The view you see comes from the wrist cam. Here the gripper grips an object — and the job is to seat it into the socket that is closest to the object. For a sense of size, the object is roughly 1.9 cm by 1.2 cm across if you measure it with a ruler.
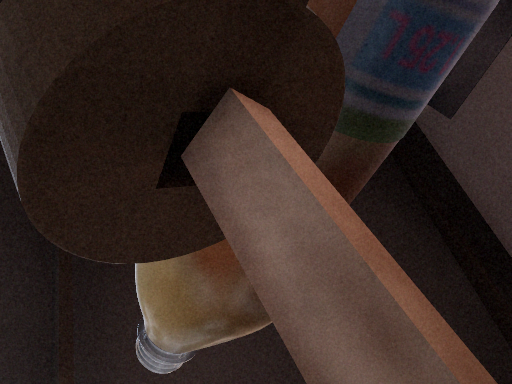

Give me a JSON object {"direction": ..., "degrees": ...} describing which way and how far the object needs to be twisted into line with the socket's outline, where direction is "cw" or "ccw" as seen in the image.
{"direction": "ccw", "degrees": 21}
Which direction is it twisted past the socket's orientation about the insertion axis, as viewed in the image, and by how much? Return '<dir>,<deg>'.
clockwise,21
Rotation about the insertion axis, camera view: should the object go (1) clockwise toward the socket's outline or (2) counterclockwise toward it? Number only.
2
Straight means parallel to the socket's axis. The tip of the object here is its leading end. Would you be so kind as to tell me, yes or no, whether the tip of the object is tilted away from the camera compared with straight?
Yes
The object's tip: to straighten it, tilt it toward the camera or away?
Toward, by 11°.
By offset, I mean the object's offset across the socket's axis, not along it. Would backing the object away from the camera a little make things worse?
No
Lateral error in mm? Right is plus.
7 mm
